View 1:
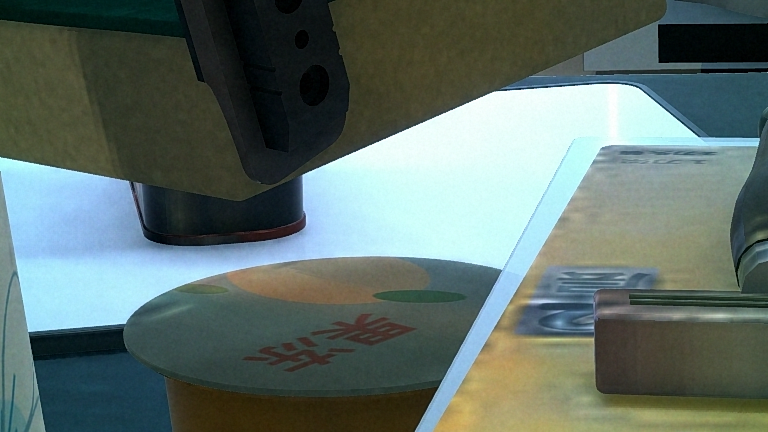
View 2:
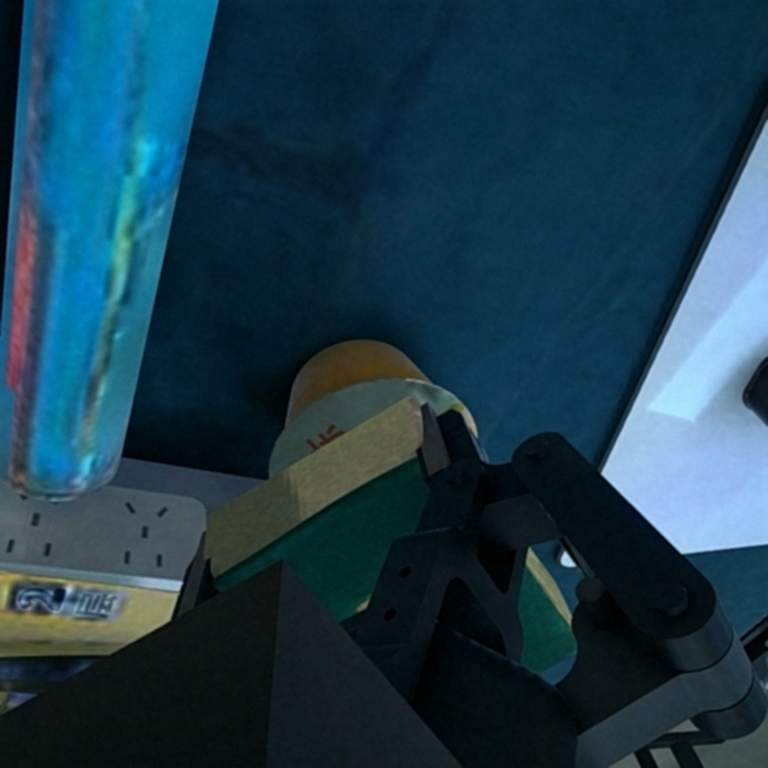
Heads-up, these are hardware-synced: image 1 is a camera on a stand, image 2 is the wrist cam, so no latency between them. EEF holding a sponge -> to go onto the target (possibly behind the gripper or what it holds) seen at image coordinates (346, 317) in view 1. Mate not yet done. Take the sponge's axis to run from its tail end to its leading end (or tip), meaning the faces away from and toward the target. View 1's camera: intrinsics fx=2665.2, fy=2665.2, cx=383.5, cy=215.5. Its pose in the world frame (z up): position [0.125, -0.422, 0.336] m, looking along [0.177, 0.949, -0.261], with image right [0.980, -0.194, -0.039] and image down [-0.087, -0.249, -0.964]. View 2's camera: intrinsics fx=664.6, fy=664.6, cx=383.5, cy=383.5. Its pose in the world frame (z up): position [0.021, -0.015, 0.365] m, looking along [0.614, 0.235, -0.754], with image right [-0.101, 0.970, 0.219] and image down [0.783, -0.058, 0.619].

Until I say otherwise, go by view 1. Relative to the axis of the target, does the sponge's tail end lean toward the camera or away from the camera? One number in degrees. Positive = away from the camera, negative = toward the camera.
-3
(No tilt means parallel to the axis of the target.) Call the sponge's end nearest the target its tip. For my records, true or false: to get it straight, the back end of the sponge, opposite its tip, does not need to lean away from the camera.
False
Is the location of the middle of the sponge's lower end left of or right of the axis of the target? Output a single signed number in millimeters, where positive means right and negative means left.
-2.0
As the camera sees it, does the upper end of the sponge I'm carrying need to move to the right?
Yes
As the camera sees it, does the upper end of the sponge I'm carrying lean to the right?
No
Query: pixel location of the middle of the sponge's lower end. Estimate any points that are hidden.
(324, 87)
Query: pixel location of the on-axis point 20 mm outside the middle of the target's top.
(341, 213)
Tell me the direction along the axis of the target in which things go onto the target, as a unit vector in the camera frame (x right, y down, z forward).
[0.04, 0.96, 0.26]
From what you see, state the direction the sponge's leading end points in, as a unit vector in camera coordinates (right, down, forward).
[0.13, 0.94, 0.31]
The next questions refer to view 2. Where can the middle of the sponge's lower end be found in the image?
(401, 552)
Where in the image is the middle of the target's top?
(376, 463)
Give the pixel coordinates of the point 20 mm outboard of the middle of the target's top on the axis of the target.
(387, 502)
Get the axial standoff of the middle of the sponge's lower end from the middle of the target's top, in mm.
43.9
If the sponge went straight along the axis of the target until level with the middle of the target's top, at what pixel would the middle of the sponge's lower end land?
(374, 459)
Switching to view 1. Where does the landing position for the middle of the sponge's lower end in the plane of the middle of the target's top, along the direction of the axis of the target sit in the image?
(335, 320)
